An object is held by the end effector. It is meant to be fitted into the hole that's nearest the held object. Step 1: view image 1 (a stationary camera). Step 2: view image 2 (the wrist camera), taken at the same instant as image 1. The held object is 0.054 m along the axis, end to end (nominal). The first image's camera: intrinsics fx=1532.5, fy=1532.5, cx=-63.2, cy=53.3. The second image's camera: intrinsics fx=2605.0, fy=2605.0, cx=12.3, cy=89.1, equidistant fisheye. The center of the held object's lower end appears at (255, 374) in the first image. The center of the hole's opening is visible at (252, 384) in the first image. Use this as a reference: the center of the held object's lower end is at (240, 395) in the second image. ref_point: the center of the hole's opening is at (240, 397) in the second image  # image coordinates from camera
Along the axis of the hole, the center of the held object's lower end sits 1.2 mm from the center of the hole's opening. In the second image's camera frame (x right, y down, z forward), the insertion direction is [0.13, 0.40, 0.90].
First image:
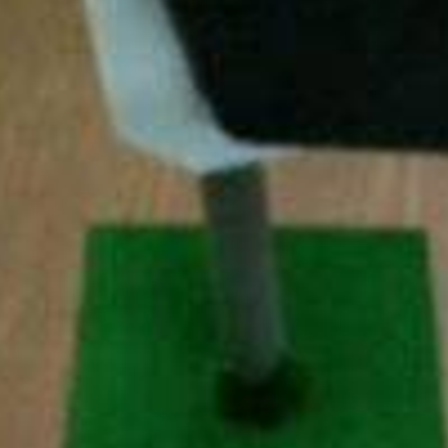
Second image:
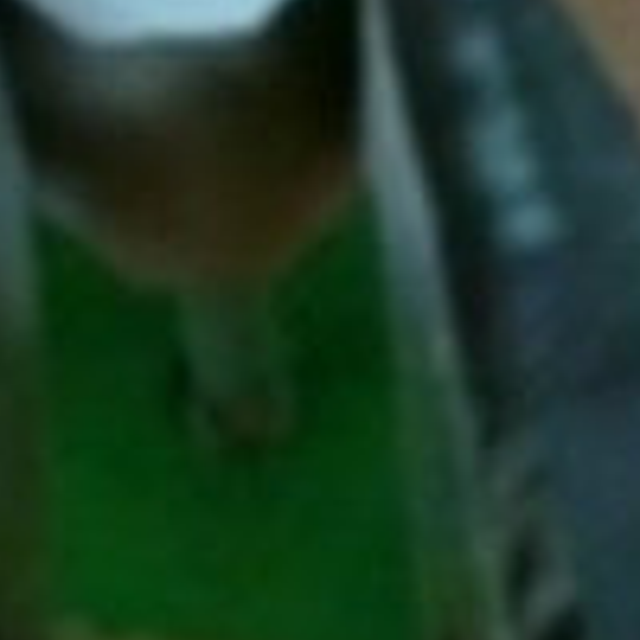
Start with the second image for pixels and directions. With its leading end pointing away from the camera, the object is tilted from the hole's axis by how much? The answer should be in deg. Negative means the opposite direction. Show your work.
If it were straight, the object would be seen about 17° from end-on
It's seen about 20° from end-on
Its rear end leans 20 - 17 = 3° away from the camera, so its leading end points towards the camera
=> -3
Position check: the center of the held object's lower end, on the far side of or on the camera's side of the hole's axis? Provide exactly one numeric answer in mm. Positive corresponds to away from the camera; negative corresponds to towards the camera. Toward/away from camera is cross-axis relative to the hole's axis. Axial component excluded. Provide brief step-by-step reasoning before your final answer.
The second image: leading end at (240, 395), hole at (240, 397)
The first image: leading end at (255, 374), hole at (252, 384)
Let g be the gap along the axis, d the offset away from the second image's camera, and s the offset to the right in the second image
s ≈ 0.0 mm
In the second image it looks 0.1 mm out along the axis: 0.3 g + 0.95 d = 0.1
In the first image it looks 0.8 mm out along the axis: 0.55 g - 0.27 d + 0.79 s = 0.8
Solving: g = 1.3 mm, d = -0.3 mm
=> -0.3
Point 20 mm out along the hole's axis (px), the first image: (247, 217)
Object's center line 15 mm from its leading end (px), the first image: (241, 253)
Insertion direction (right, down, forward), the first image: [0.16, 0.71, 0.68]
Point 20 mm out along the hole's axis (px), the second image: (217, 271)
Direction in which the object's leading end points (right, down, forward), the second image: [0.13, 0.45, 0.88]
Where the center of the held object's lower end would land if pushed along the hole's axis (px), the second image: (241, 402)
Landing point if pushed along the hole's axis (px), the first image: (255, 383)
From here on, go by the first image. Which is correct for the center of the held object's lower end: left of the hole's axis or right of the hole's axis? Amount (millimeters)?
0.3 mm right
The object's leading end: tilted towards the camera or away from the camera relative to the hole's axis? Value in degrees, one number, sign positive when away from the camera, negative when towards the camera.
0
